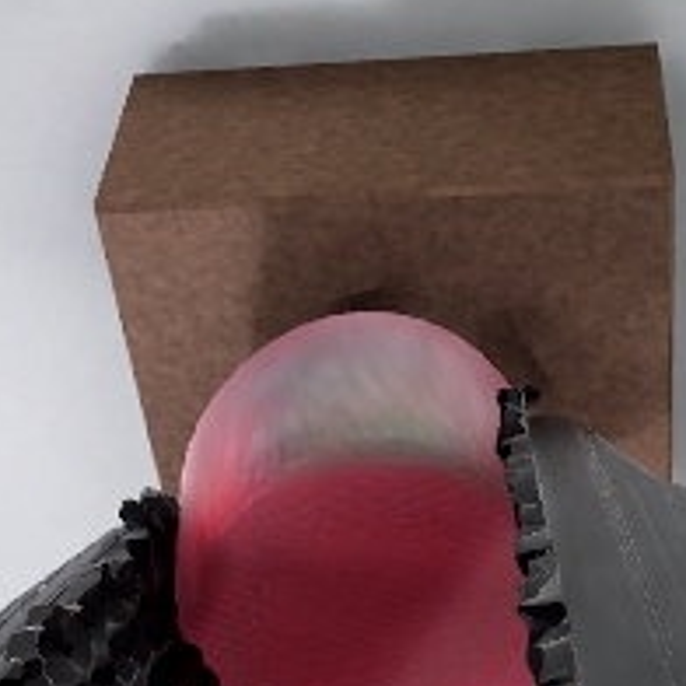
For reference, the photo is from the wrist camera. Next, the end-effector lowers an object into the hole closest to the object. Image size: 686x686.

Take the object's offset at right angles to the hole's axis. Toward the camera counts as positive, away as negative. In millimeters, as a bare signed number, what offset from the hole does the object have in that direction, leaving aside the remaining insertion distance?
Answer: 8.9
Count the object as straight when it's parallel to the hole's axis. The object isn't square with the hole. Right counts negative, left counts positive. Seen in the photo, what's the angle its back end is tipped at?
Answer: -8°
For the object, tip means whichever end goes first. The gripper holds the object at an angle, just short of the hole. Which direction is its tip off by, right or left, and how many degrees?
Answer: Left, 8 degrees
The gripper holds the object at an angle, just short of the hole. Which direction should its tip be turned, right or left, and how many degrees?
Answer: Right, 8 degrees
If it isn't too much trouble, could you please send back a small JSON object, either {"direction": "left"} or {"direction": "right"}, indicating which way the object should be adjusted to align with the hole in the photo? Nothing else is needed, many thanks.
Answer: {"direction": "right"}
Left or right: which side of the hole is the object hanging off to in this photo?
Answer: left
